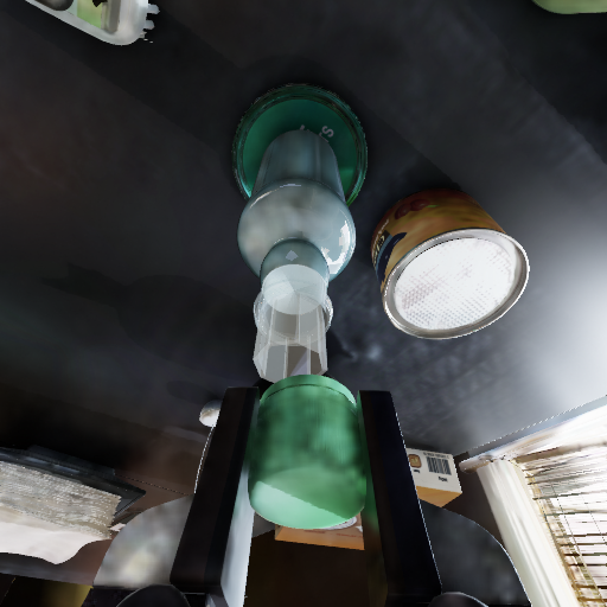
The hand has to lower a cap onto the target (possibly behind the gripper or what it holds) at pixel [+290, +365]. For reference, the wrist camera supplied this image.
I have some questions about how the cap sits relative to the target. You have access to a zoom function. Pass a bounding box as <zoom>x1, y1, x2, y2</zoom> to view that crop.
<zoom>160, 250, 450, 540</zoom>
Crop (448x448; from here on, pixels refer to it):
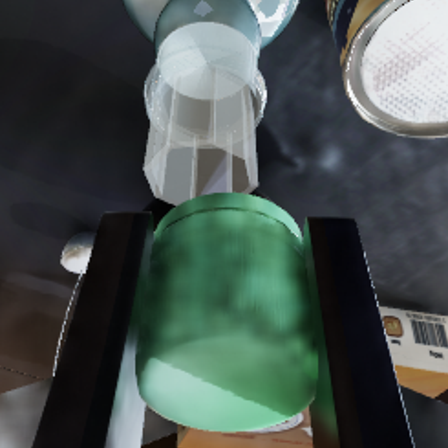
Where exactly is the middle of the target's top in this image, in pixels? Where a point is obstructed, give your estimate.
[201, 177]
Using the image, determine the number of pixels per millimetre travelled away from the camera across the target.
3.6
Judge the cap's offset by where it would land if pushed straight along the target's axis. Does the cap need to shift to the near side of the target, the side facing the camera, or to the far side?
near
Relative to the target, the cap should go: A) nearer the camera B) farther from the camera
A
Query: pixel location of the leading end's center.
[227, 247]
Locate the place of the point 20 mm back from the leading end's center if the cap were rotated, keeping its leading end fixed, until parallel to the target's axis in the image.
[228, 378]
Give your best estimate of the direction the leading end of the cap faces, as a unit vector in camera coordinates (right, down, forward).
[0.01, -0.52, 0.86]
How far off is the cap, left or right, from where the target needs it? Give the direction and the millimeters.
5 mm right
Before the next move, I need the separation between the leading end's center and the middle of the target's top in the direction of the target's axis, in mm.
11 mm
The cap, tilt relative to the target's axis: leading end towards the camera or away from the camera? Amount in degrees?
away, 9.3°
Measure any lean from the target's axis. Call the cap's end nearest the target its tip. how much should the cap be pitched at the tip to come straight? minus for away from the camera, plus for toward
+9.3°
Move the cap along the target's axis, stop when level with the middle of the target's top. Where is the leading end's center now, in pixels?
[227, 193]
